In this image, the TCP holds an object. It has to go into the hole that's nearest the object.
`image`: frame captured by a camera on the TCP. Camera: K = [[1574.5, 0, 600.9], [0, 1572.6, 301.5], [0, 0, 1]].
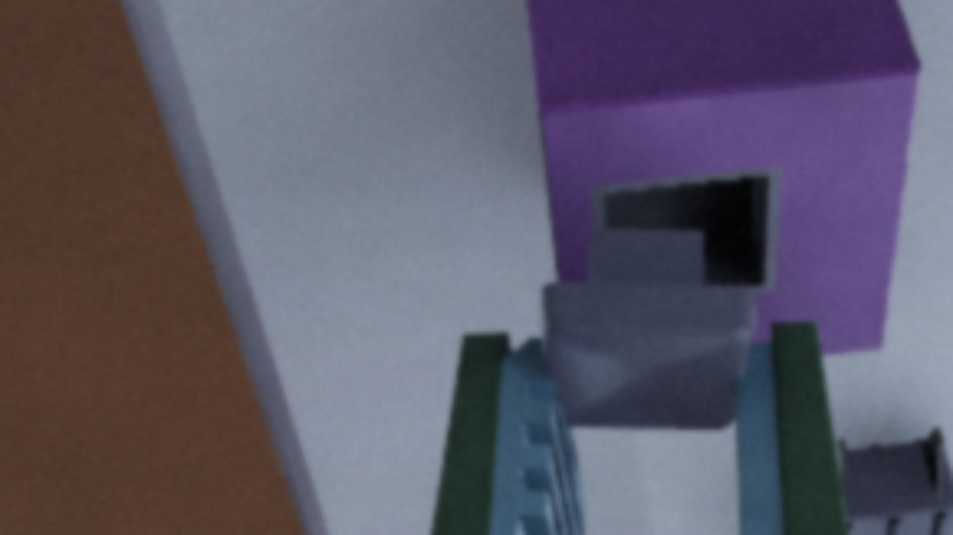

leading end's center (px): (644, 260)
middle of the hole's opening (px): (687, 240)
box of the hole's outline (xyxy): [603, 175, 769, 301]
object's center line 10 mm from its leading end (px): (645, 369)
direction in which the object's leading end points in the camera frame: [0.01, -0.86, 0.52]
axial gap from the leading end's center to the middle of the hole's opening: 5.5 mm
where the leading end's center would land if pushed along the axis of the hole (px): (636, 210)
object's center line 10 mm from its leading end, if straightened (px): (660, 356)
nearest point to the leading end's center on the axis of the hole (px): (696, 289)
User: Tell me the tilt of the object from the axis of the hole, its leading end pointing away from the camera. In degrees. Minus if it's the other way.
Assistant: -9
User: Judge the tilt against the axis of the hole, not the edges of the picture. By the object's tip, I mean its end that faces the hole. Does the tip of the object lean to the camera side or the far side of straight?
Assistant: It leans to the camera side, by 9°.
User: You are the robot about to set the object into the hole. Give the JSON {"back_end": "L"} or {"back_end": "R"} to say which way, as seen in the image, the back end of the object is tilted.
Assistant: {"back_end": "L"}
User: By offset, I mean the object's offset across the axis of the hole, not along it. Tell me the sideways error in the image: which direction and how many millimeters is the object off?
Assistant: Left, 3.7 mm
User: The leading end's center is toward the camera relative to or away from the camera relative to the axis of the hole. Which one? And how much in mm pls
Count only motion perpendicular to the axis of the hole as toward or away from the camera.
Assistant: toward, 4.7 mm
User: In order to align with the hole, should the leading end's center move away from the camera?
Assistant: yes
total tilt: 12°
